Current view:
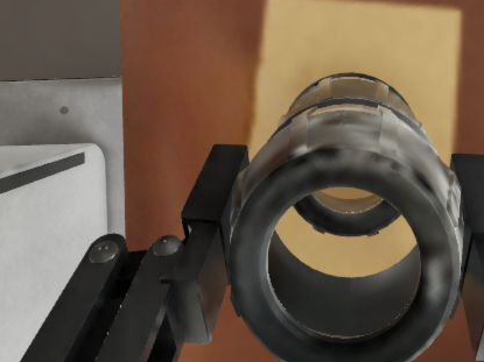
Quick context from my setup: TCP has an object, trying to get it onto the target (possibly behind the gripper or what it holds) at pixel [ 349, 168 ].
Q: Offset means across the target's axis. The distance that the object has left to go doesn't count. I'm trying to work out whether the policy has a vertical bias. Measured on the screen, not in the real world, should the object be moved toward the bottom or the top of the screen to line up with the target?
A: Top

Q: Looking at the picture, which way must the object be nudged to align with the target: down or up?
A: Up

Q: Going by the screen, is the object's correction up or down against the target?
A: The correction is up on the screen.

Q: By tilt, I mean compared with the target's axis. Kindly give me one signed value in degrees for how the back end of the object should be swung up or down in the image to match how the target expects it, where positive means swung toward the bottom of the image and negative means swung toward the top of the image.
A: +1.6°

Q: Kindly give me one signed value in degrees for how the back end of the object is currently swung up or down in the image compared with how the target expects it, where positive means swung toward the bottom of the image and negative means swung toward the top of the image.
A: -1.6°
